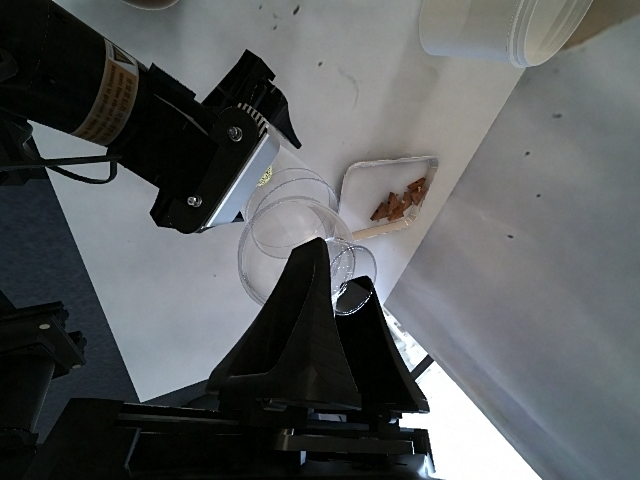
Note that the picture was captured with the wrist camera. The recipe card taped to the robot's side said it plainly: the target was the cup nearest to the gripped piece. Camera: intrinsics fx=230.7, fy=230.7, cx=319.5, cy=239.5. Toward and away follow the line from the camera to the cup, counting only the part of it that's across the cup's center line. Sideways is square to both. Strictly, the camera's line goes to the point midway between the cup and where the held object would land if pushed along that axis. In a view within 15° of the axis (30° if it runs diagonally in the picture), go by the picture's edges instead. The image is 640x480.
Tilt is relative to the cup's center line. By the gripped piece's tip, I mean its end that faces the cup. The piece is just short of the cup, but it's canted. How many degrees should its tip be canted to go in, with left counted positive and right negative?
-18°

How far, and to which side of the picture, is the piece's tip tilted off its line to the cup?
18° to the left

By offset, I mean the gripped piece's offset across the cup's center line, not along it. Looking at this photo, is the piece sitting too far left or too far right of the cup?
It's sitting too far left.

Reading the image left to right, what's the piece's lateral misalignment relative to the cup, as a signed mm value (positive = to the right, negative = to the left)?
-20.9 mm

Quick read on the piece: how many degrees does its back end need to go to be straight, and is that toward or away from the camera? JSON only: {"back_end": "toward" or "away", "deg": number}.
{"back_end": "away", "deg": 18}
